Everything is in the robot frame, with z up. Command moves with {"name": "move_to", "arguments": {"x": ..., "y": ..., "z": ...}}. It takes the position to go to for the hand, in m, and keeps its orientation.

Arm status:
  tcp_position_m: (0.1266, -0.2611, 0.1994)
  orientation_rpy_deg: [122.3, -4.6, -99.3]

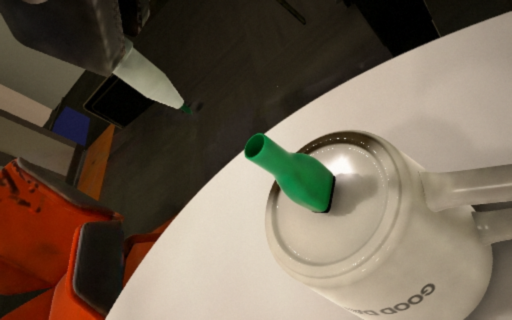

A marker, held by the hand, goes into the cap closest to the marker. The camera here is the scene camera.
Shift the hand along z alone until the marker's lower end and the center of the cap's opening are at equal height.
{"name": "move_to", "arguments": {"x": 0.1266, "y": -0.2611, "z": 0.1724}}
